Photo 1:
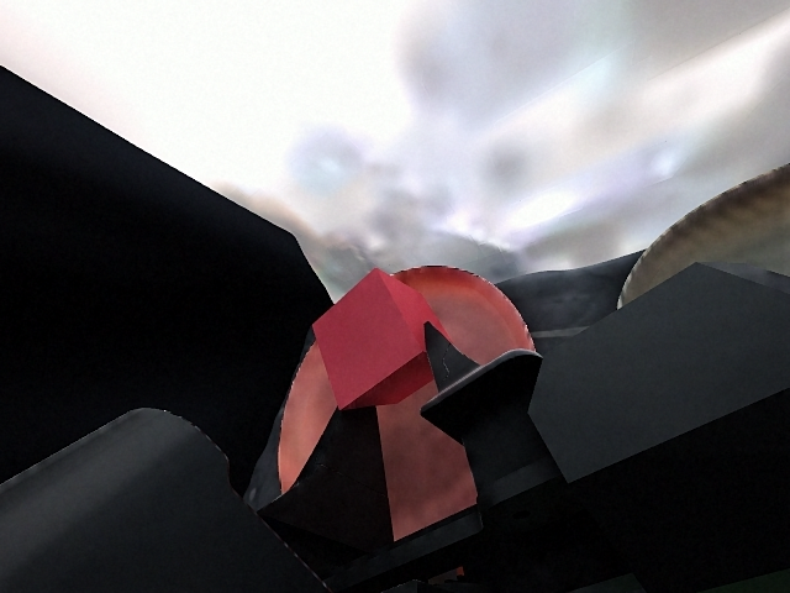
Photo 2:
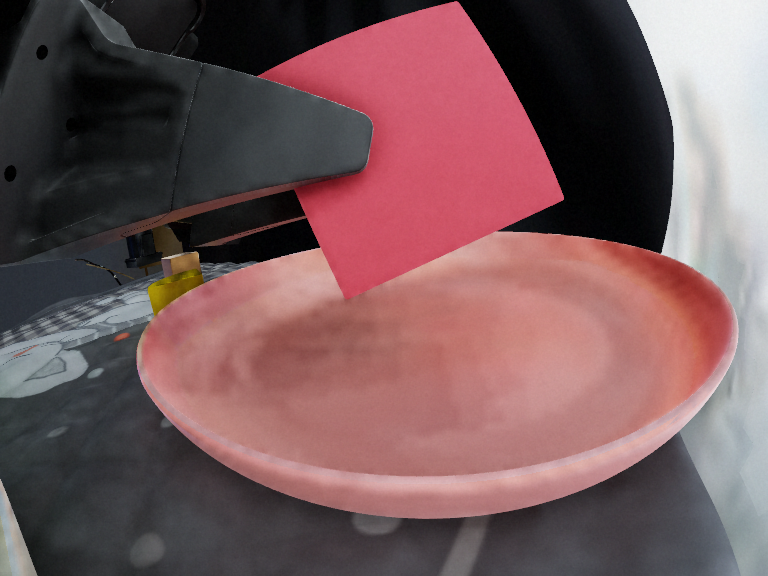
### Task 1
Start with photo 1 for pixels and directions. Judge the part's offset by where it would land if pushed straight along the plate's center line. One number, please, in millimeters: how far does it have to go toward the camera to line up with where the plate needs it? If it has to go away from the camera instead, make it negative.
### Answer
-18.8 mm
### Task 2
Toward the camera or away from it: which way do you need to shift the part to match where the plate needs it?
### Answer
Away
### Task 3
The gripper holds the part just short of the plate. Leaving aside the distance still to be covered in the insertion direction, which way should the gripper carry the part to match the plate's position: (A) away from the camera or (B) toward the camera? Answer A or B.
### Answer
A
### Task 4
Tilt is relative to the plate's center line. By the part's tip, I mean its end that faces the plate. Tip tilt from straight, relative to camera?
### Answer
13.6° away from the camera.
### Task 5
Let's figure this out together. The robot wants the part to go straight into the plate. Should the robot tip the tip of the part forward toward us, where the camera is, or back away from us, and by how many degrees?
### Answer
Forward toward us, 13.6 degrees.
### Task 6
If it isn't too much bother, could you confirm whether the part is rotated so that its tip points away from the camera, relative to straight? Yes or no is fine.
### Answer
Yes
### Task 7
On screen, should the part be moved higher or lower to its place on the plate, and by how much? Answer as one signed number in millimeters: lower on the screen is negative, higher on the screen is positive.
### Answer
-26.9 mm
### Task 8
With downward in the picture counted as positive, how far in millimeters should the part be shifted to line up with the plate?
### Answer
+26.9 mm
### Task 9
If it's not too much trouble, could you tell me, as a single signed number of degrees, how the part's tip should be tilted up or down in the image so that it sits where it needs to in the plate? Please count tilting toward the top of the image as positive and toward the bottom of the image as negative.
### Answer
-15.6°
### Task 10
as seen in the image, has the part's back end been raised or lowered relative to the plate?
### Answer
it's been lowered.
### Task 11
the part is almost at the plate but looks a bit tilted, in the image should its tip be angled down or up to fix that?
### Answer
its tip should be angled down.
